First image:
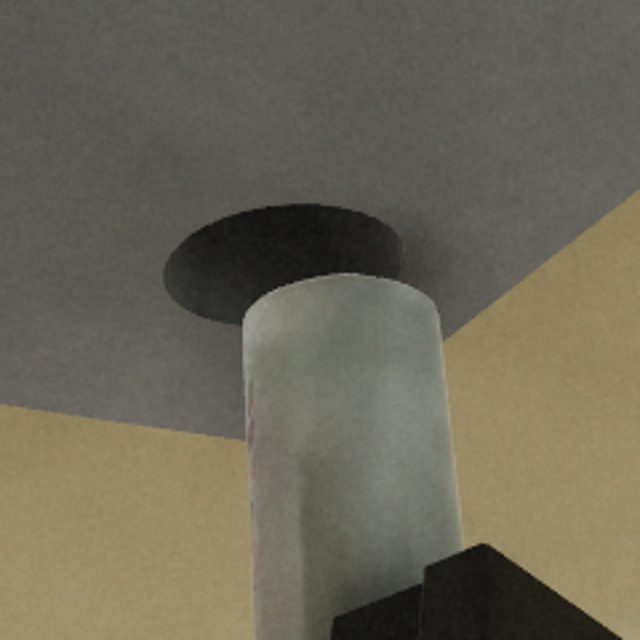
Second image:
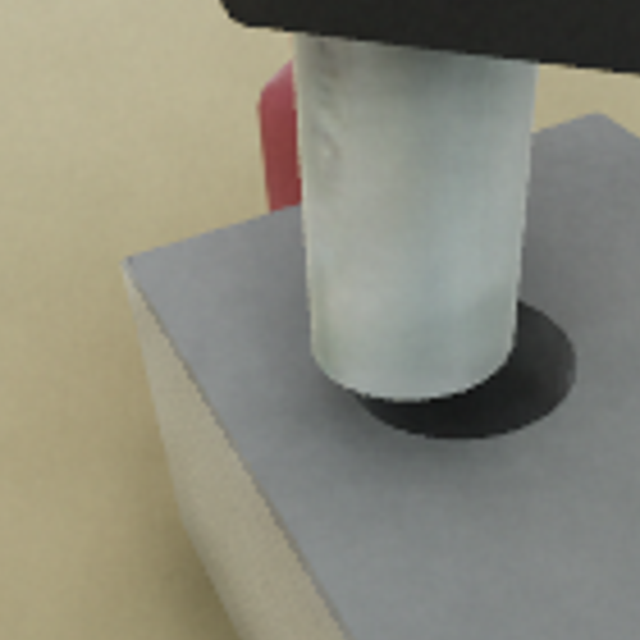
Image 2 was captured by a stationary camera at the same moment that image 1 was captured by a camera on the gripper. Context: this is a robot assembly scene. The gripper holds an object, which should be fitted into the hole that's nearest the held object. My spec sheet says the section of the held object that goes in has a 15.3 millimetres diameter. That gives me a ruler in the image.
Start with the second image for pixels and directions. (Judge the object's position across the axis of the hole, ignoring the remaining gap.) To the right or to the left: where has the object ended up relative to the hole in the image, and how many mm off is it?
To the left, 3 mm

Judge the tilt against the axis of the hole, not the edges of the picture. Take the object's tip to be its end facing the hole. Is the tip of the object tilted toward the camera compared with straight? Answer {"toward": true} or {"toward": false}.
{"toward": true}

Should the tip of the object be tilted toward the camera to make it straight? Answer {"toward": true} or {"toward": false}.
{"toward": false}

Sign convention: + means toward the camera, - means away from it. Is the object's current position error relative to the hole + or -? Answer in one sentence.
The error is +.
